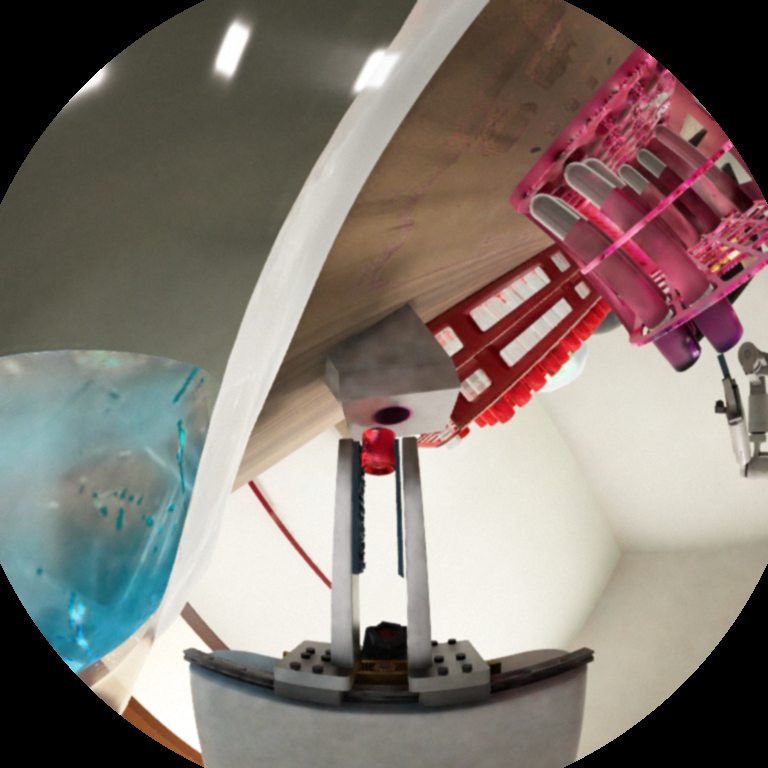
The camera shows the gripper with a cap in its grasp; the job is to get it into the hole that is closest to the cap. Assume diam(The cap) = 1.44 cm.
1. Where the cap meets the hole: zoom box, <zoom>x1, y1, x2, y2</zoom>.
<zoom>300, 390, 410, 500</zoom>
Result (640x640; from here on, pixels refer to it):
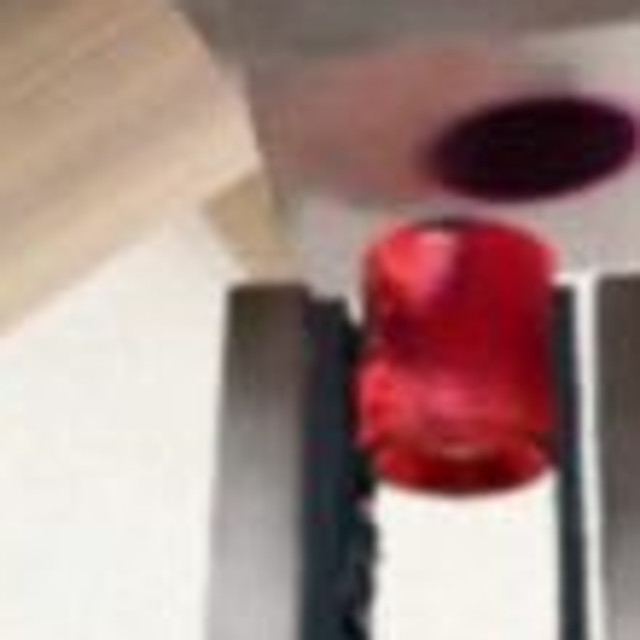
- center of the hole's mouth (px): (535, 152)
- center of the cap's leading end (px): (458, 264)
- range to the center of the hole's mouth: 12.8 cm
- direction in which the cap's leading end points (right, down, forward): [-0.01, -0.78, 0.63]
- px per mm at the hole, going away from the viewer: 6.1
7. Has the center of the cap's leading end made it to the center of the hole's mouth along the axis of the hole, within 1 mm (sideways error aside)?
no
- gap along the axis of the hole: 7 mm
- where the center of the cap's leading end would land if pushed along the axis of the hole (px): (447, 176)
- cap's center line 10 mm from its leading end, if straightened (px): (475, 389)
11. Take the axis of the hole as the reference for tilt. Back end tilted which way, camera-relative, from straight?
Toward the camera.
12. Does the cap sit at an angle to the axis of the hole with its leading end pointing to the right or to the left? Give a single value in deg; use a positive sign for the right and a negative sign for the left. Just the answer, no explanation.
6
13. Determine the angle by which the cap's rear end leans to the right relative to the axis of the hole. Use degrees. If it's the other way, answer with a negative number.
-6
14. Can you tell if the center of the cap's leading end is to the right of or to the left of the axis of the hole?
left
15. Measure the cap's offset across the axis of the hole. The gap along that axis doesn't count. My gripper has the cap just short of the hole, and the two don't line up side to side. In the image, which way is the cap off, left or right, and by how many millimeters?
Left, 7 mm
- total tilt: 8 deg
